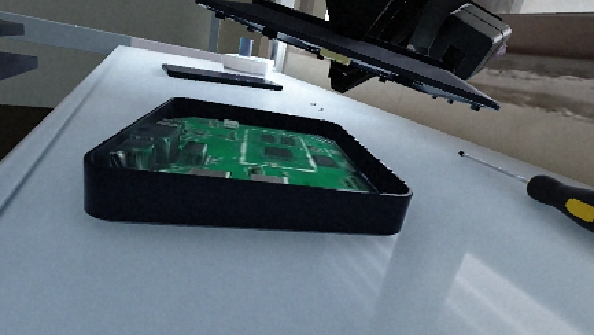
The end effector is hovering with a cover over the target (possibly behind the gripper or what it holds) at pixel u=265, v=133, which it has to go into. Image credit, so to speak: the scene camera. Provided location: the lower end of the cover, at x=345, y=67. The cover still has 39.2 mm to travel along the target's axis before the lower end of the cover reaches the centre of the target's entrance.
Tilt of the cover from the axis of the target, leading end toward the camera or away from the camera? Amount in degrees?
0 degrees
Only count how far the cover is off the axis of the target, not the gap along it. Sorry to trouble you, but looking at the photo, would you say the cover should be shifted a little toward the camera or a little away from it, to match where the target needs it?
toward
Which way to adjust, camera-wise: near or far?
Near.
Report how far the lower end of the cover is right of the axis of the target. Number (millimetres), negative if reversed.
32
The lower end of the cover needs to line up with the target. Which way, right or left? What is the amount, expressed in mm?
left, 32 mm
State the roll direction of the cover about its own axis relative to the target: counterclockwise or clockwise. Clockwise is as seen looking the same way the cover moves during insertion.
clockwise
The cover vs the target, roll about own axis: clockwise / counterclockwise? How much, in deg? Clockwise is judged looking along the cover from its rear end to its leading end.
clockwise, 23 degrees
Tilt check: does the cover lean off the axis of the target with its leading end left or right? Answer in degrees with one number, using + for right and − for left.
-7
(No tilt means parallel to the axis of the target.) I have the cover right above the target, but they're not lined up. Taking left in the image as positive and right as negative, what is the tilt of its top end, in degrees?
-7°
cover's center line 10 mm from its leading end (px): x=352, y=47
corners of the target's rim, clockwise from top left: x=75, y=163, x=175, y=96, x=335, y=122, x=419, y=196
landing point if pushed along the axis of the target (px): x=327, y=141
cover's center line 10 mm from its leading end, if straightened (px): x=350, y=46
